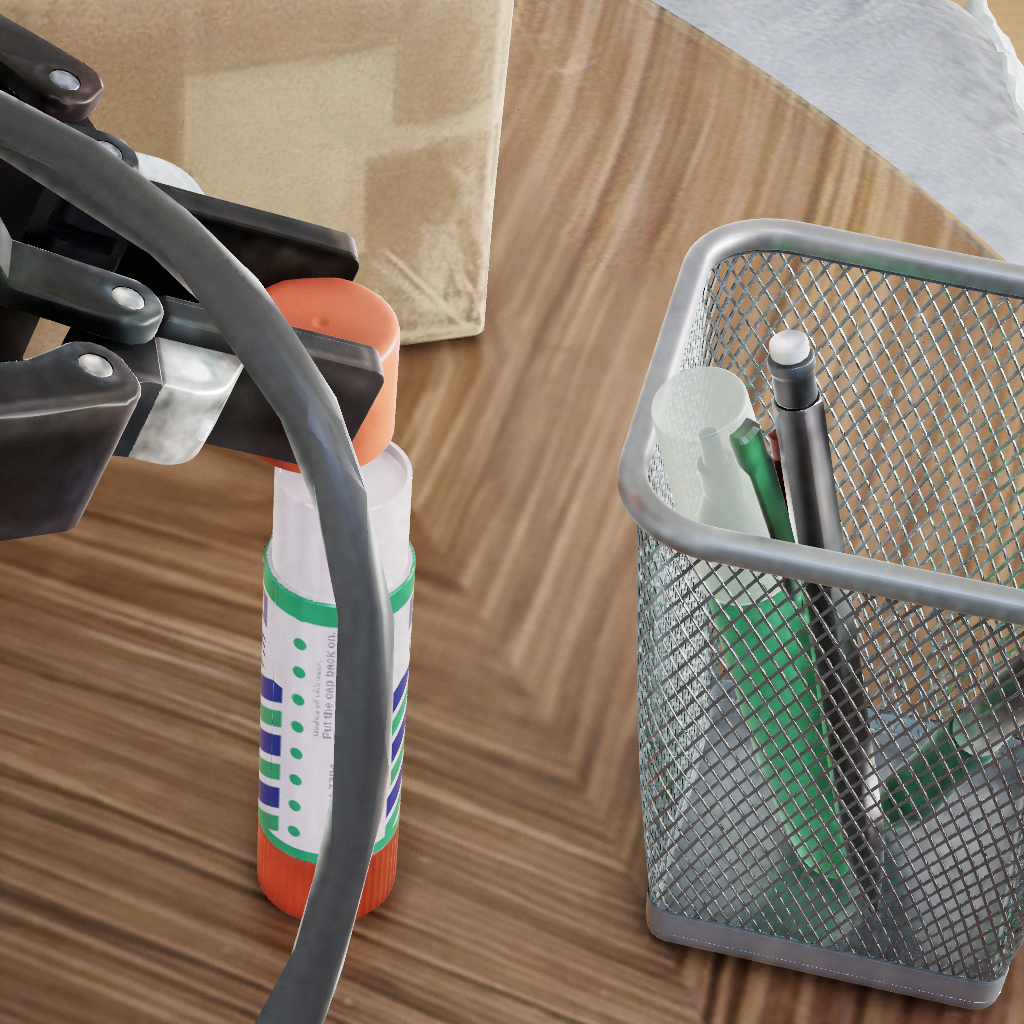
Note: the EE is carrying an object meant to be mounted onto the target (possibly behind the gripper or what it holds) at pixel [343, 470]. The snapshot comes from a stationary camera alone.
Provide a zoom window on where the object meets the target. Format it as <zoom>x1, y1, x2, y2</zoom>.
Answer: <zoom>160, 200, 550, 590</zoom>
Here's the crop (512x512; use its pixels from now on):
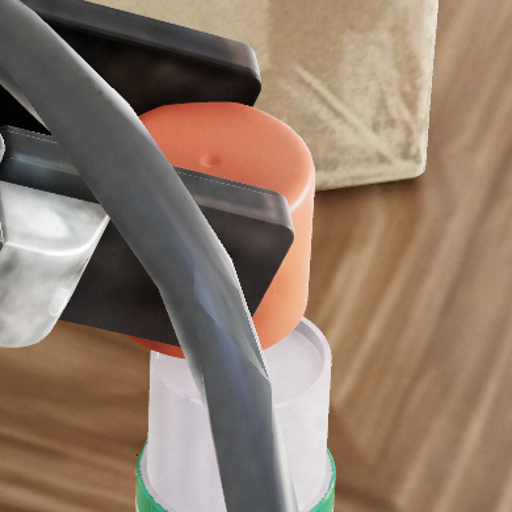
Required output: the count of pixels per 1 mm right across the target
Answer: 7.8
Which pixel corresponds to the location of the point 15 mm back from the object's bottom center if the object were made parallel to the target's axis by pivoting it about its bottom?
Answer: (206, 196)
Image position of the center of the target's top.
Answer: (241, 354)
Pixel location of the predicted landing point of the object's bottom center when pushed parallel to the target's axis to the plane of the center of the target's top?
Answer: (200, 367)
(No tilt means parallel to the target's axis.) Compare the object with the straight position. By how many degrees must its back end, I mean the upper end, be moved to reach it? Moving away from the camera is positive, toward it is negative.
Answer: +3°
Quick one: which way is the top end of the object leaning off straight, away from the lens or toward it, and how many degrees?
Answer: Toward the lens, 3°
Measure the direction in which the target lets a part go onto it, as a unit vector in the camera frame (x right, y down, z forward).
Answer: [-0.07, 0.77, 0.63]
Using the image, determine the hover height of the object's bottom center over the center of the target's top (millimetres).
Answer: 12.2
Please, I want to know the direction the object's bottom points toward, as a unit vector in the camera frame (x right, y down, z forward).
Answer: [-0.08, 0.73, 0.67]
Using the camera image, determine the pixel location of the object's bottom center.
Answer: (203, 292)
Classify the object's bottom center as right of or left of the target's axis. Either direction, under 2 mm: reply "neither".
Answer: left
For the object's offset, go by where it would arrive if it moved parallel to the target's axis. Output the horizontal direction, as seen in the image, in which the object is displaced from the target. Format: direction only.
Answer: left
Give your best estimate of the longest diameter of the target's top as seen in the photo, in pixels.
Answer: 182
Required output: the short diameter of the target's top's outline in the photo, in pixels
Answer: 113
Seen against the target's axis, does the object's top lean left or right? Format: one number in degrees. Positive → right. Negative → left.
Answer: +1
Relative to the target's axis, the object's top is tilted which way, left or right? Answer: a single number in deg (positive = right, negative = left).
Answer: +1
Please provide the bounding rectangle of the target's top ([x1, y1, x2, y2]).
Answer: [150, 299, 331, 412]
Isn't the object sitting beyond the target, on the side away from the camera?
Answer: No
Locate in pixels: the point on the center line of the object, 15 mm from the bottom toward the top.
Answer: (208, 201)
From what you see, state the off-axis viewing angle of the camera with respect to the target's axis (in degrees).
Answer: 51
